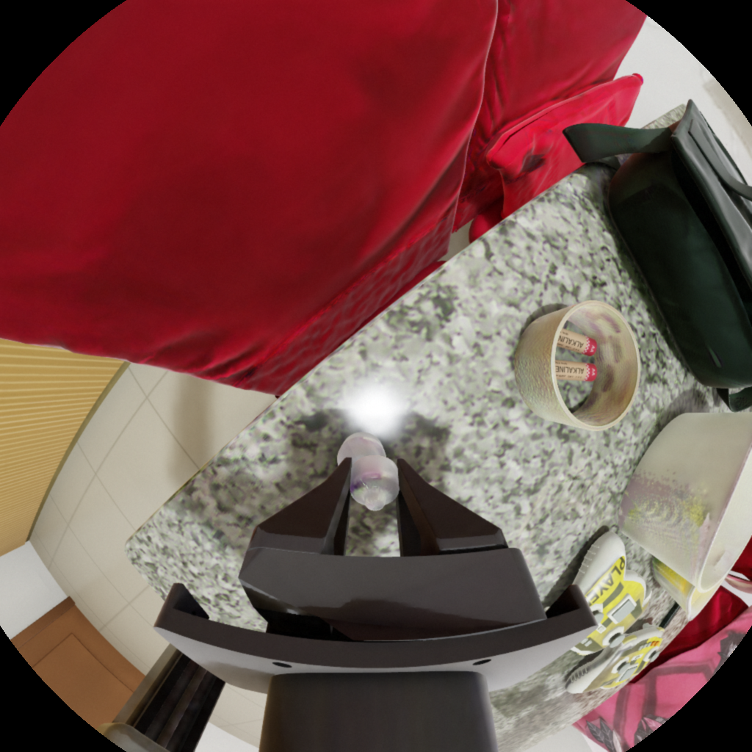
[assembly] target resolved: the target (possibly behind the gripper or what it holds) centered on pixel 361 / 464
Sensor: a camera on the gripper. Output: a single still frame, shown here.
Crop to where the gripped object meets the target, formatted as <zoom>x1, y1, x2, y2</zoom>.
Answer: <zoom>310, 400, 430, 520</zoom>
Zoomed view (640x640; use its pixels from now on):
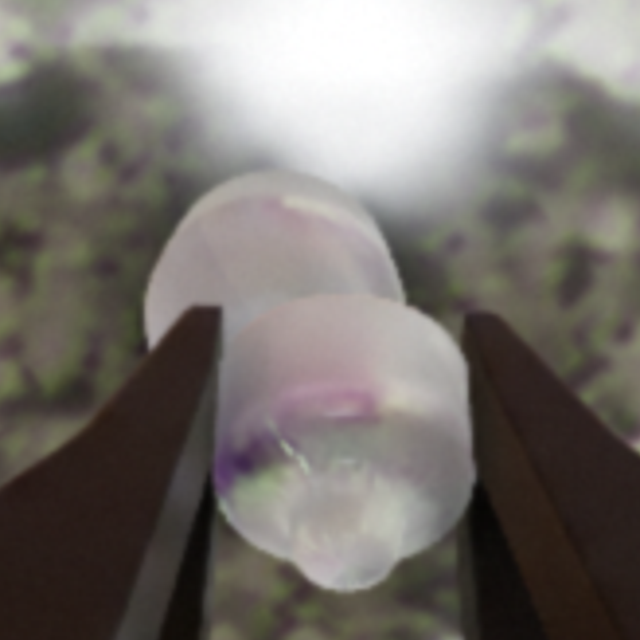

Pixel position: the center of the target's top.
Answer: [273, 342]

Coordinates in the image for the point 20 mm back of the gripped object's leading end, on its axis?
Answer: [346, 556]

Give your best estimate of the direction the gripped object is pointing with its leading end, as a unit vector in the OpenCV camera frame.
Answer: [-0.02, -0.46, 0.89]

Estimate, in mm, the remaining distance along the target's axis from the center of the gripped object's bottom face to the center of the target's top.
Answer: 31 mm

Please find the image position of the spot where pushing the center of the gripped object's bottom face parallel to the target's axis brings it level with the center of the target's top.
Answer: [337, 296]

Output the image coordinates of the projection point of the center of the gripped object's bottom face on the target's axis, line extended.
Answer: [264, 437]

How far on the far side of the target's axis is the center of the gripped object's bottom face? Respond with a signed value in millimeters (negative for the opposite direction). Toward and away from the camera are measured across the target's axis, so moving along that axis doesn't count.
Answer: -5

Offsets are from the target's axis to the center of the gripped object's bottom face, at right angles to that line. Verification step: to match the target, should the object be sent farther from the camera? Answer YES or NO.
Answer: YES

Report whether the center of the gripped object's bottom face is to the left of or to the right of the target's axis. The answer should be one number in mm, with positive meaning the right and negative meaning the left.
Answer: 7

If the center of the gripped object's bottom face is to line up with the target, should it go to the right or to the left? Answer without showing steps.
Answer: Left

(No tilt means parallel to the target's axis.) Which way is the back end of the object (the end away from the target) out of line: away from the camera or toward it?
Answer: Away from the camera

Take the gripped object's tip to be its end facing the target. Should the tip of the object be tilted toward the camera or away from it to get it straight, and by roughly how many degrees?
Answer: Away from the camera, 28°
